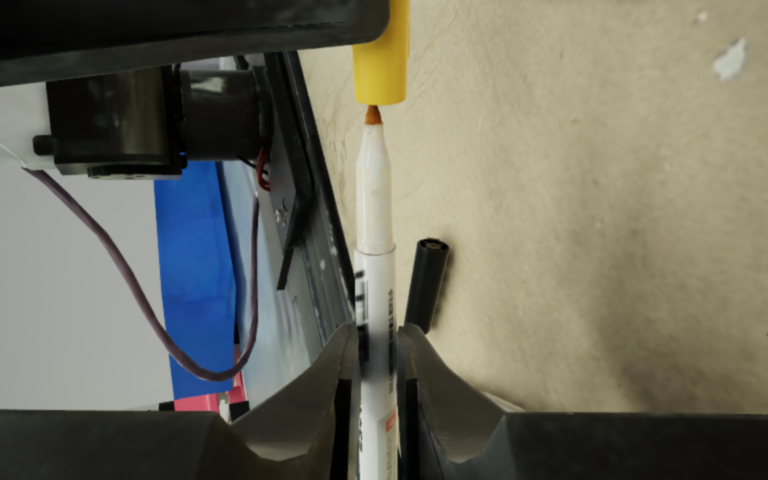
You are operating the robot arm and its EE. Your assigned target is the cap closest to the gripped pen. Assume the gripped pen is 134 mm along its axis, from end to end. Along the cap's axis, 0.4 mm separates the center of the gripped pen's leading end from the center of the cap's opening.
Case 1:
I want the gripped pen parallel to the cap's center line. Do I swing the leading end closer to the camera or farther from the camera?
closer
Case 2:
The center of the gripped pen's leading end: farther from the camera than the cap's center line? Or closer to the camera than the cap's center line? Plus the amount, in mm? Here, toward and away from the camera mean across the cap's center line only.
1 mm closer
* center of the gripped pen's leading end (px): (373, 101)
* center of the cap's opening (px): (380, 98)
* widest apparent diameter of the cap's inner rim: 44 px
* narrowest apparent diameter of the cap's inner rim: 12 px
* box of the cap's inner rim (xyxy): [359, 92, 403, 104]
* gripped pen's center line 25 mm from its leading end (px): (374, 211)
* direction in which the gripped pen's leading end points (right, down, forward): [-0.01, -0.90, -0.43]
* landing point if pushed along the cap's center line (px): (373, 99)
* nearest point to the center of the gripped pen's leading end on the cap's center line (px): (380, 100)
